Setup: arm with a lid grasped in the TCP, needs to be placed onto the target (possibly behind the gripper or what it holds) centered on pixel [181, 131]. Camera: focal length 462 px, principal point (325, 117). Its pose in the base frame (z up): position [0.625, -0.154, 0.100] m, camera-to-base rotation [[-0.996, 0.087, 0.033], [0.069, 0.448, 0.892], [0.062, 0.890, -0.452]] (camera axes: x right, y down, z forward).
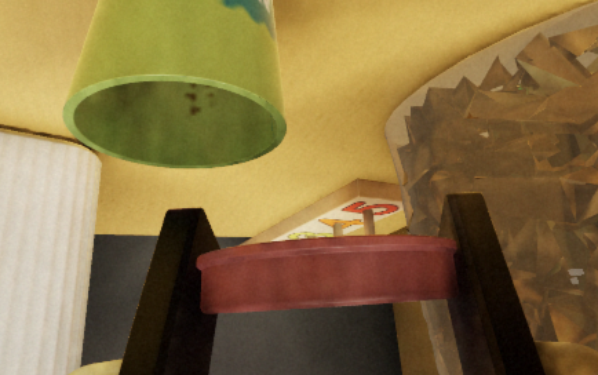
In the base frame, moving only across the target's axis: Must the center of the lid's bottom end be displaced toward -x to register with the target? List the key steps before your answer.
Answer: Move to the right ≈ -29.6 mm, along [-0.98, 0.21, 0.00]
Move away from the viewer ≈ 1.3 mm, along [0.21, 0.98, 0.00]
x: -29.6 × -0.98 + 1.3 × 0.21 = 29.3 mm
=> no

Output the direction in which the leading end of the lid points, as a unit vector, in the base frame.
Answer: [-0.01, -0.09, -1.00]

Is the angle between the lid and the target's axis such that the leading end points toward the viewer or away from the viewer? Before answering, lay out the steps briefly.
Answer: Leading end at (327, 253)
10 mm back along its center line: (330, 308)
If it were straight, that would be at (330, 308)
The difference has a component of 0.8 px away from the viewer
At about 0.97 px/mm, that's 0.8 / 0.97 = 0.8 mm
Its back end leans asin(0.8 / 10) = 5° that way, so its leading end points toward the viewer
=> toward

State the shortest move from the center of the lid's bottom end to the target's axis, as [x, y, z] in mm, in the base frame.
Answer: [29.2, -5.0, 0.0]

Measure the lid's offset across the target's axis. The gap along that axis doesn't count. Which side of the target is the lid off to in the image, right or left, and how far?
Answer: Right, 29.6 mm

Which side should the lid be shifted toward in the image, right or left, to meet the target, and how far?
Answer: Left, 29.6 mm
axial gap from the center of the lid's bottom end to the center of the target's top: 26.5 mm
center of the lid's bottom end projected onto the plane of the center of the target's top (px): (319, 130)
